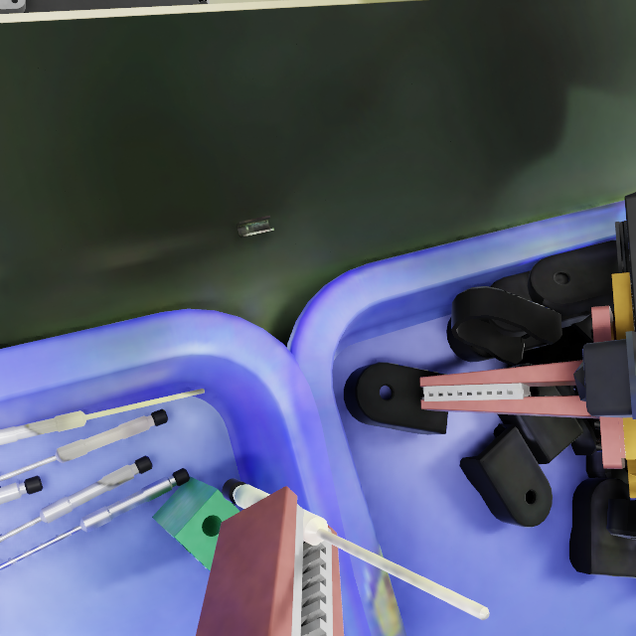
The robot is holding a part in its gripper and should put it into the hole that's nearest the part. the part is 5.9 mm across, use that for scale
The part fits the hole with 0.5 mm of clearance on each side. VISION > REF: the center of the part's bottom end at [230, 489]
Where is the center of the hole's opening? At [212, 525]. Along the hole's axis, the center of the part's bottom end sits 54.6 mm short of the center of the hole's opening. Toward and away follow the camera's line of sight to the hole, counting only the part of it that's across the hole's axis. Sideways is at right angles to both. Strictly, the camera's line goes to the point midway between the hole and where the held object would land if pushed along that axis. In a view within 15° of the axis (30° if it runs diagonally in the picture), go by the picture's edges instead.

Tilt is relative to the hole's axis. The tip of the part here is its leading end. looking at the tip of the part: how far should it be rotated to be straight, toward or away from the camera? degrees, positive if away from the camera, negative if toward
+11.9°
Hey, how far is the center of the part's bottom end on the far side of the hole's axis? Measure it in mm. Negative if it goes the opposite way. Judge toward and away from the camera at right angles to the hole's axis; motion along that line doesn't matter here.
-17.2
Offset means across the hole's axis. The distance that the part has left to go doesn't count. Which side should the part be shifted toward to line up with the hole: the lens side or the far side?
the far side
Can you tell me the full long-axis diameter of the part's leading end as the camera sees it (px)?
23
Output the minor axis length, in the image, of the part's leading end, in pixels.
19
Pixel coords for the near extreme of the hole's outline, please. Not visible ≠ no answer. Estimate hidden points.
[203, 521]
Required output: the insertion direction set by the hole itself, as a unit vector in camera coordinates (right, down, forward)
[-0.39, 0.11, 0.91]
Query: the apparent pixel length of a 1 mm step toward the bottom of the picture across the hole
3.1
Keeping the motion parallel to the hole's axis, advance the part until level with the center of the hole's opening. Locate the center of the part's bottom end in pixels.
[186, 470]
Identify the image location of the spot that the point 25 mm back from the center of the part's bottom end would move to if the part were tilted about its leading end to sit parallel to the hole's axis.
[260, 501]
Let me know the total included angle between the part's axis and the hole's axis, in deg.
11.9
